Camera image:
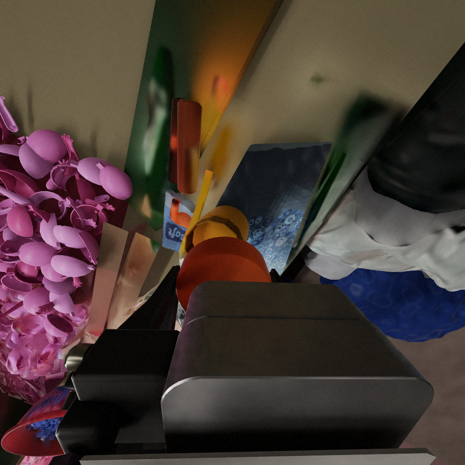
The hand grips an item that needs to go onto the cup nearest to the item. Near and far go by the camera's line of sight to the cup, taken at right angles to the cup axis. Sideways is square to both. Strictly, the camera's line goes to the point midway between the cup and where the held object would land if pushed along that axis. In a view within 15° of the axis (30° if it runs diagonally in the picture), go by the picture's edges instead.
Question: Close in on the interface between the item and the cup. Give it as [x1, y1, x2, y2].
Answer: [130, 180, 280, 330]
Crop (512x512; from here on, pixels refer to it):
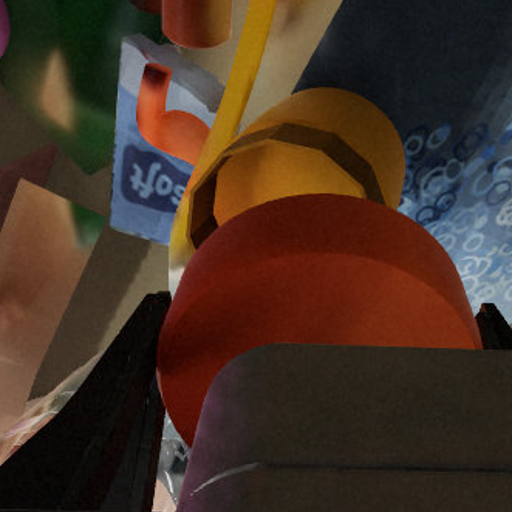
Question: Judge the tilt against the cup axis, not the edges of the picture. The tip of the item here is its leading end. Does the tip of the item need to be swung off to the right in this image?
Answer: Yes.
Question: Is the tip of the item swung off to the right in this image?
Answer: No.
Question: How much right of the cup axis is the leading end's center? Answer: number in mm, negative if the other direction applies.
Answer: 20.9
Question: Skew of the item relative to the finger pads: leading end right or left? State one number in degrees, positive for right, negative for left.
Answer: 0
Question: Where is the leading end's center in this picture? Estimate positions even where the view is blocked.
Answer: (321, 321)
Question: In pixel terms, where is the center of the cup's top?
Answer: (280, 235)
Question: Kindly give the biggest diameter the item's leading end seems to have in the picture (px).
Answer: 291
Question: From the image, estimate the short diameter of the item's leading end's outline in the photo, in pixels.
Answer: 237
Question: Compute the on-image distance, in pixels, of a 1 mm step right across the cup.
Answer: 3.2
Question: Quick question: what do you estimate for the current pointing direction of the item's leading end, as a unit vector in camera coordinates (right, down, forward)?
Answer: [-0.03, -0.41, 0.91]
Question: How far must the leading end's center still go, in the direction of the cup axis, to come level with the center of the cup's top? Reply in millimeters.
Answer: 46.2 mm
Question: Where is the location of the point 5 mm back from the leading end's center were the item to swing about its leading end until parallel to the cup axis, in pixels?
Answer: (317, 332)
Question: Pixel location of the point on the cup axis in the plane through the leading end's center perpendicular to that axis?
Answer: (231, 311)
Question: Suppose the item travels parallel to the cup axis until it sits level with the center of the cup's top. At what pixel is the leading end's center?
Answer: (352, 242)
